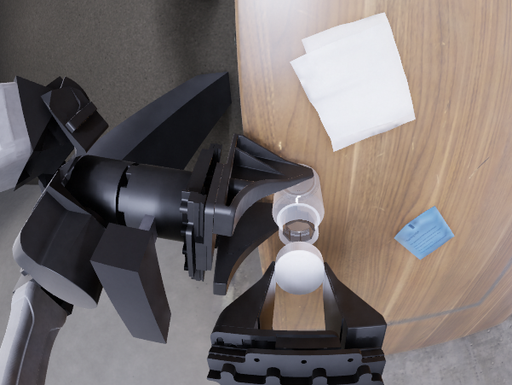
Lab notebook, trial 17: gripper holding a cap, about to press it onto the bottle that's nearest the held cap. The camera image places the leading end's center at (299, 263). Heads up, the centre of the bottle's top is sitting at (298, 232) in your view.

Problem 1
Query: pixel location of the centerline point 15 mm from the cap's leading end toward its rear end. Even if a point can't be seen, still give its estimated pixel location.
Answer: (299, 271)

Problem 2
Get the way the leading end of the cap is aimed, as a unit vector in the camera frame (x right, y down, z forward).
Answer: [-0.01, -0.11, 0.99]

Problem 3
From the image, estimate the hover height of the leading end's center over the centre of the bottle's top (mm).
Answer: 21.7 mm

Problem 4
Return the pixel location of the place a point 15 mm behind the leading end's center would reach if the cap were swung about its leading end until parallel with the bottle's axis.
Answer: (299, 278)

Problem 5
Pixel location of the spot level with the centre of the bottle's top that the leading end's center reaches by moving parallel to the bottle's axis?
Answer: (298, 243)

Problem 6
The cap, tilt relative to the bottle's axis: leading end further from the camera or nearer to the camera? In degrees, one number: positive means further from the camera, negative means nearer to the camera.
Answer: 25.8

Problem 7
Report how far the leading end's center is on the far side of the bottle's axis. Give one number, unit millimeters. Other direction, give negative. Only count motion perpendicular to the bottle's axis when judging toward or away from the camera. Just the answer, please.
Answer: 12.8
